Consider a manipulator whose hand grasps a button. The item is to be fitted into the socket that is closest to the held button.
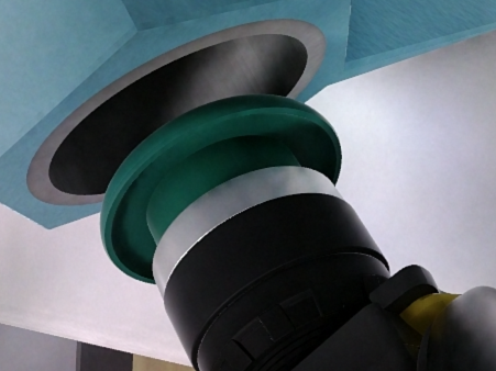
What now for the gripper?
Swing the button's back end 21° to the far side, pivoting on its leading end. Shift the button 3 mm to the near side. Then guide it straight in.
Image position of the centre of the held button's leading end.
(212, 175)
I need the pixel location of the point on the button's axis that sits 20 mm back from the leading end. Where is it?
(267, 279)
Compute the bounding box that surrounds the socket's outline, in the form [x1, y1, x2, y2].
[49, 34, 307, 194]
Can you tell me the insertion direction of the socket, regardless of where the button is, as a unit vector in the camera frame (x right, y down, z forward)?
[-0.46, -0.82, 0.33]
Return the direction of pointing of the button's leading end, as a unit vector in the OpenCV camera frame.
[-0.39, -0.65, 0.65]
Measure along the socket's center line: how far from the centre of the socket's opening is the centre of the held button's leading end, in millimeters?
9 mm
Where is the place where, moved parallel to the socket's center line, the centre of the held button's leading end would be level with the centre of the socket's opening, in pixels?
(186, 126)
